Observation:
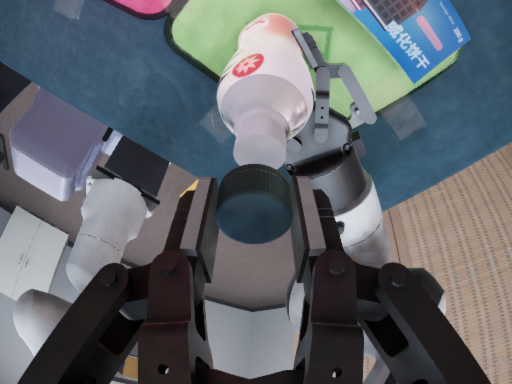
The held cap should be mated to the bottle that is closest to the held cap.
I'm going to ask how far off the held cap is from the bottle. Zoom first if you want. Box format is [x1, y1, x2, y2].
[190, 120, 350, 280]
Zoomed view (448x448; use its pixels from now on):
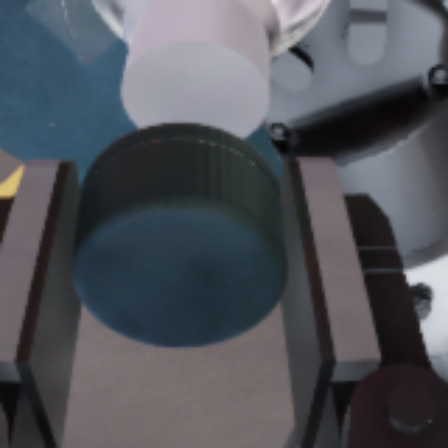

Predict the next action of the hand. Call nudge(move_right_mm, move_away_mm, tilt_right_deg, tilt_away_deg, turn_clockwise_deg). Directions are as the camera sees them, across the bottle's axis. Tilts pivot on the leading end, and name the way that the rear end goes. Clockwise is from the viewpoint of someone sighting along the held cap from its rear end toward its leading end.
nudge(0.6, 0.6, -3, 13, 0)

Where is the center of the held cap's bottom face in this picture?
[180, 204]

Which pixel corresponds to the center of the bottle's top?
[194, 99]

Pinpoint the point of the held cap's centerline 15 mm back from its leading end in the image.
[179, 272]

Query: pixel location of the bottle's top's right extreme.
[269, 107]

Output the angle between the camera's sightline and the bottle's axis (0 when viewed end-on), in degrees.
44.2 degrees

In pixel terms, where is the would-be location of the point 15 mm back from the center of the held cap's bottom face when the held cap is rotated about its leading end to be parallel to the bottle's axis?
[172, 286]

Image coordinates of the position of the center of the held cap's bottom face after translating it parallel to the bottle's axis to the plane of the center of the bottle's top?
[191, 96]
